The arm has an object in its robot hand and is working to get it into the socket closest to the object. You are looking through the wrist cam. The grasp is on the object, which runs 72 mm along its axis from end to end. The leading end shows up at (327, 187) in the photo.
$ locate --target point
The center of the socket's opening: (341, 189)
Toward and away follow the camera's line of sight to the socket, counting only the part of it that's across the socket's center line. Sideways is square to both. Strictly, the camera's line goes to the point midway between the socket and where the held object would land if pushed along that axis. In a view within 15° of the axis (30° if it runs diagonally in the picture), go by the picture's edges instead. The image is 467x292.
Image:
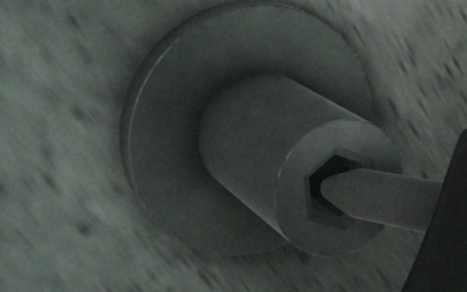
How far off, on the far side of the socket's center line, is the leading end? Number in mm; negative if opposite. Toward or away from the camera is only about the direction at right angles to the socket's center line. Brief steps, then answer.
Leading end at (327, 187), socket at (341, 189)
Gap along the axis ≈ 6.1 mm
Pushed straight in, it lands at (310, 175)
Its miss has a component of 33.5 px toward the camera
Scale that way ≈ 5.64 px/mm
Offset = 33.5 / 5.64 = 5.9 mm
Answer: -5.9
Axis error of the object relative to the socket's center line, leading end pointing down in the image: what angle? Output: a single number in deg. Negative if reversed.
15
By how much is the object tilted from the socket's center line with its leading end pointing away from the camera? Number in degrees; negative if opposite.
-6
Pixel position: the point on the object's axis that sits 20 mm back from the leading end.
(422, 205)
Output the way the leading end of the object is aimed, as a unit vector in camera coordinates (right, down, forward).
[-0.71, -0.01, 0.71]
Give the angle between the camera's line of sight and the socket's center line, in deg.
32°
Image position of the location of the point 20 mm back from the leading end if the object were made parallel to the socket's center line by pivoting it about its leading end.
(393, 232)
